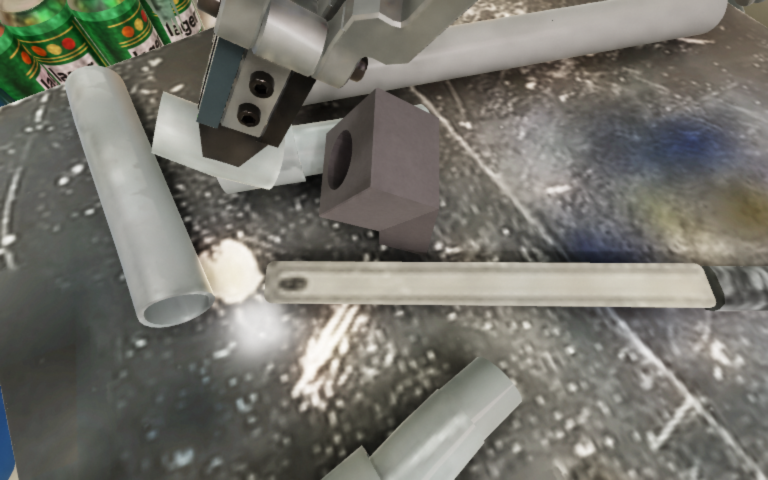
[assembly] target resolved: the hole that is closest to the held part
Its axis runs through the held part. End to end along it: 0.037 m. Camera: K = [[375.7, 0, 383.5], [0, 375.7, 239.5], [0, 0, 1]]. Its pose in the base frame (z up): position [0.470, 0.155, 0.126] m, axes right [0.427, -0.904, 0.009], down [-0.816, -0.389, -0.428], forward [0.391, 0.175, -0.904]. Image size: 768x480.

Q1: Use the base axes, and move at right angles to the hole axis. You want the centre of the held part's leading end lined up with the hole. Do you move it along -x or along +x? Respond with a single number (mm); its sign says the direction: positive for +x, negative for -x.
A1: 5

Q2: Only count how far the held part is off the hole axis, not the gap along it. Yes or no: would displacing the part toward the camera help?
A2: Yes

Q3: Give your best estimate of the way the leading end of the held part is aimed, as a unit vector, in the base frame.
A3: [0.40, -0.70, -0.59]

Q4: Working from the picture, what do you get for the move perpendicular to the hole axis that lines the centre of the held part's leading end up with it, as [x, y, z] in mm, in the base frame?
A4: [5.0, -2.4, 6.7]

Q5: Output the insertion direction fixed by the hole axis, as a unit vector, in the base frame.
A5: [0.41, -0.71, -0.57]

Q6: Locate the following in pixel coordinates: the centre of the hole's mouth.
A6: (339, 159)

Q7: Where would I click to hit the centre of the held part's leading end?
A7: (275, 160)

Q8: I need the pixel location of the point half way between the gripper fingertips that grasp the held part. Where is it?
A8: (219, 152)

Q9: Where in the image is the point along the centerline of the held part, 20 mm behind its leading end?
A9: (216, 141)

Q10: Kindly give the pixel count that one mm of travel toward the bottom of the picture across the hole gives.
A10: 2.7

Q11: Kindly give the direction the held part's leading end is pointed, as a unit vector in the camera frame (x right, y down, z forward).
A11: [0.80, 0.20, 0.57]

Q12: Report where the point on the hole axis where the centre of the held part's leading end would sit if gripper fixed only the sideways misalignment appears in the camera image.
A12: (284, 140)

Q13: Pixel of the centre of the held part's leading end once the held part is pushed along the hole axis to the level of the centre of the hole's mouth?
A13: (329, 177)

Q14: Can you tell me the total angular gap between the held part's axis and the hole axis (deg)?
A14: 2

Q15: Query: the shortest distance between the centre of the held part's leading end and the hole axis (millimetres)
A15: 9
